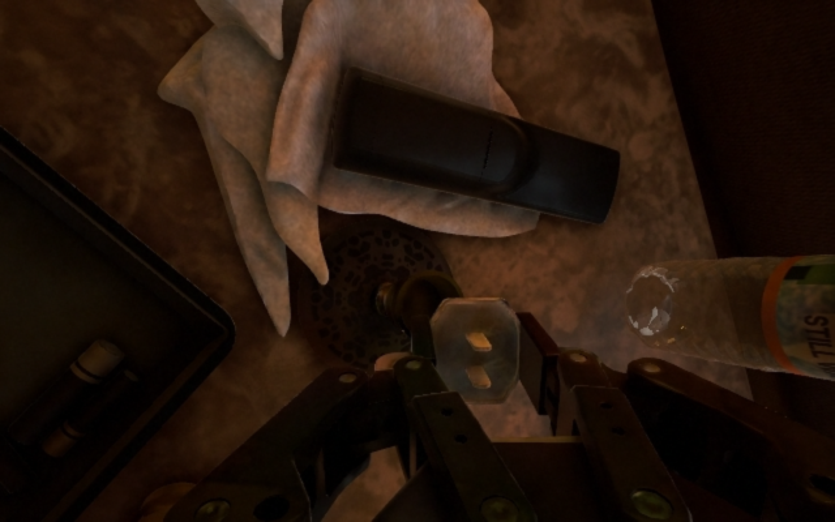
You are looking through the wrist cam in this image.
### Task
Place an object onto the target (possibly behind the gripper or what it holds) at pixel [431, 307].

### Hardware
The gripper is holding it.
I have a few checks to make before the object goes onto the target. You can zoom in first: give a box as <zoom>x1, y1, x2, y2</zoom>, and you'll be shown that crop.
<zoom>320, 220, 550, 450</zoom>
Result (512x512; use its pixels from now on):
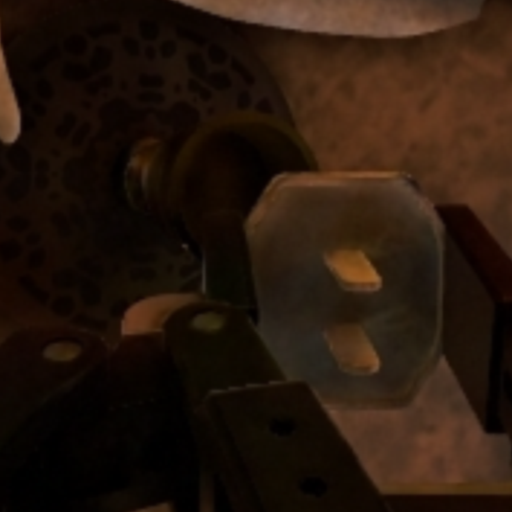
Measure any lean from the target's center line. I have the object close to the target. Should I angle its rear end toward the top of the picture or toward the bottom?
Top
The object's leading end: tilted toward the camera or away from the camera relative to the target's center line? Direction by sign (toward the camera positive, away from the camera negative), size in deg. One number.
-12.5
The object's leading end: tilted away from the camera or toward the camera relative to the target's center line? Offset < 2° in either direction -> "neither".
away
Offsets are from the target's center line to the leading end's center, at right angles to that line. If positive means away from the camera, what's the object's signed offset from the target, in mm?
+14 mm
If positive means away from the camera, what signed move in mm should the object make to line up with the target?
-14 mm
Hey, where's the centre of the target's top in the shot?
(247, 193)
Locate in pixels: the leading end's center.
(340, 289)
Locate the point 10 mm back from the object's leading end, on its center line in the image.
(351, 308)
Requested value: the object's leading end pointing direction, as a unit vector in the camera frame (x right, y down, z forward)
[-0.05, -0.11, 0.99]
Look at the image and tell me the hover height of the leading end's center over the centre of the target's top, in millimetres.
16
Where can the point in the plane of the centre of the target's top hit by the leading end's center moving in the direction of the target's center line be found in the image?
(302, 276)
